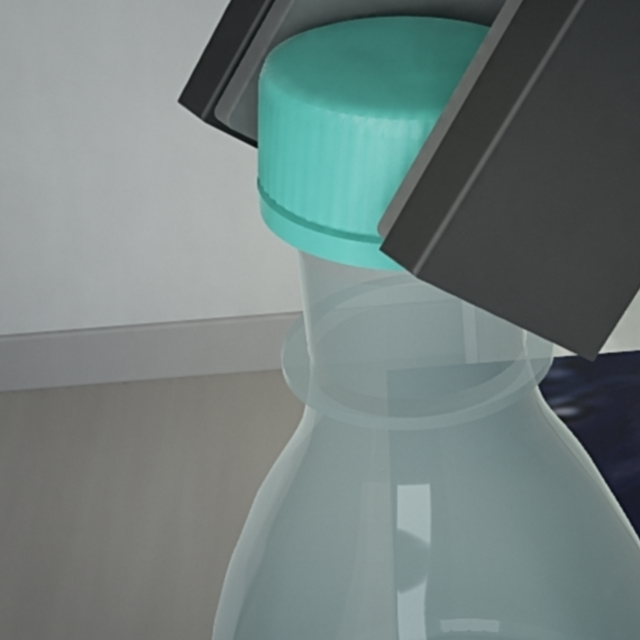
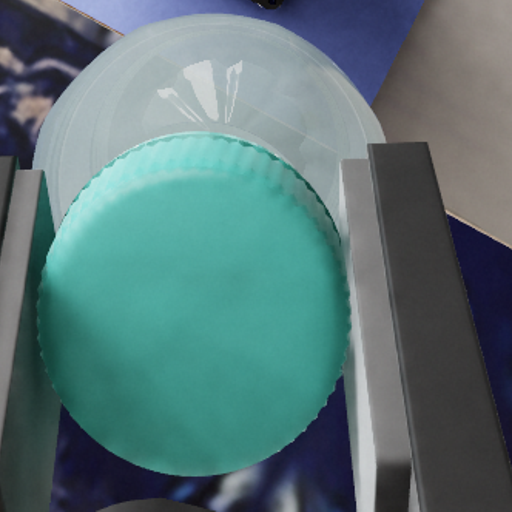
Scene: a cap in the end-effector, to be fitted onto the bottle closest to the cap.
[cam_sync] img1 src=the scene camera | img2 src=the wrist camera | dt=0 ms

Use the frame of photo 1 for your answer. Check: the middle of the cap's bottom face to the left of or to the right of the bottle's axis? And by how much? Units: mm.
0.3 mm right
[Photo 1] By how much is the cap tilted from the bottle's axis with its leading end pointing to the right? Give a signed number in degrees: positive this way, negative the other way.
-4.8
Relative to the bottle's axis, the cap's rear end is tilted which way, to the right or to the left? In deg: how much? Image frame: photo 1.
4.8° right
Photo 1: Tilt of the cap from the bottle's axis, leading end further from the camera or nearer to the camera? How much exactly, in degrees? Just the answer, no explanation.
2.6° nearer
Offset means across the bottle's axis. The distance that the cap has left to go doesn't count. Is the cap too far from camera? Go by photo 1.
Yes
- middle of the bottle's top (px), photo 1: [417, 337]
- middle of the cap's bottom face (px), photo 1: [408, 203]
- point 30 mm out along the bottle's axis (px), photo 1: [397, 102]
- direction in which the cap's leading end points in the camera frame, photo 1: [-0.03, 0.87, 0.50]
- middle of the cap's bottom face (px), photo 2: [198, 276]
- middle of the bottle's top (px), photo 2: [199, 248]
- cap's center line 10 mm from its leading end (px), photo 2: [195, 302]
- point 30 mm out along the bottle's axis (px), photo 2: [189, 292]
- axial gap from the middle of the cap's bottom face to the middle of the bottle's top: 17.2 mm
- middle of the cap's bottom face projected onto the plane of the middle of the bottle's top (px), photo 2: [203, 253]
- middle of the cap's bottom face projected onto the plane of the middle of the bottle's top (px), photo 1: [419, 334]
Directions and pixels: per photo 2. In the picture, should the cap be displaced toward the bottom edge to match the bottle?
No
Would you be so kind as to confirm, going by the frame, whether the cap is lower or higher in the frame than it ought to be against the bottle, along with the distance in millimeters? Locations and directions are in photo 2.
Lower, 0.6 mm
